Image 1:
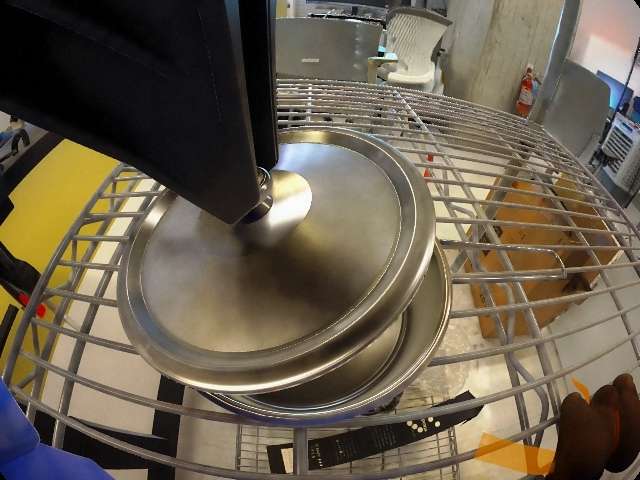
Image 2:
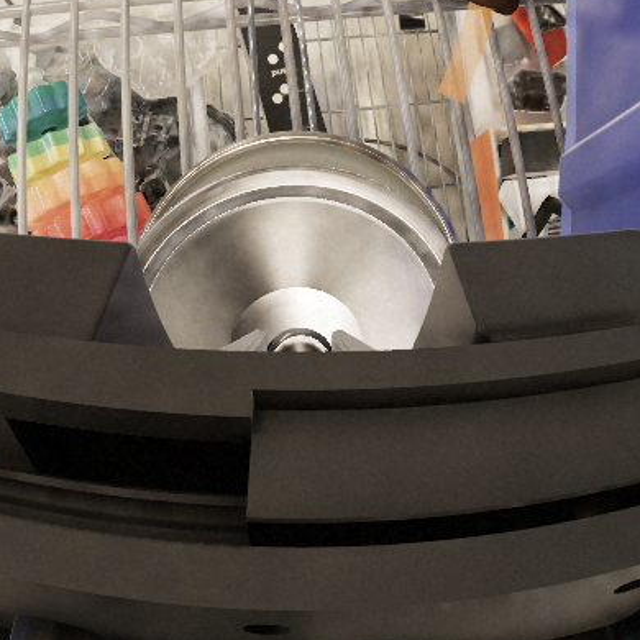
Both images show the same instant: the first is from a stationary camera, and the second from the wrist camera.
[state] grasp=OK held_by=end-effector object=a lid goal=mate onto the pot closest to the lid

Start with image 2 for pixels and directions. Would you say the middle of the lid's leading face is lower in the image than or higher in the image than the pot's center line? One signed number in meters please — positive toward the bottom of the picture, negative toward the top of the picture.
0.013

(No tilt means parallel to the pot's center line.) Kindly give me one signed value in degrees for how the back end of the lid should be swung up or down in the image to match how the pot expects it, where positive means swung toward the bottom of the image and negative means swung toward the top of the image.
-13°

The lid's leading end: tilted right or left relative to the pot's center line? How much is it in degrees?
left, 3°

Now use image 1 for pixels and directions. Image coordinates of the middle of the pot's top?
[299, 252]

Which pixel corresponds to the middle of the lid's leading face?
[255, 218]

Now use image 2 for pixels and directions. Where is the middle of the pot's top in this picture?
[302, 297]

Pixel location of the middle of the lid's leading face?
[294, 346]

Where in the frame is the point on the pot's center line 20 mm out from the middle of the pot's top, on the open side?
[307, 298]

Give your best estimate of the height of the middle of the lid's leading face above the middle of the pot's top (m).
0.010 m

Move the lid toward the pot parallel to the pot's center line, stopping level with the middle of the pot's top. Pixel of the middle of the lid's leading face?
[292, 343]

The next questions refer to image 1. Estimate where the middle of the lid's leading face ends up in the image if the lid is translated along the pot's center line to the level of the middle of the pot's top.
[259, 240]

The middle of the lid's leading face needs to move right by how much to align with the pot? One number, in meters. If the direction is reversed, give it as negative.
0.012

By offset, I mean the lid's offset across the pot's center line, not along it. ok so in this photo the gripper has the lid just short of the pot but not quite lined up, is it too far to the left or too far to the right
too far to the left
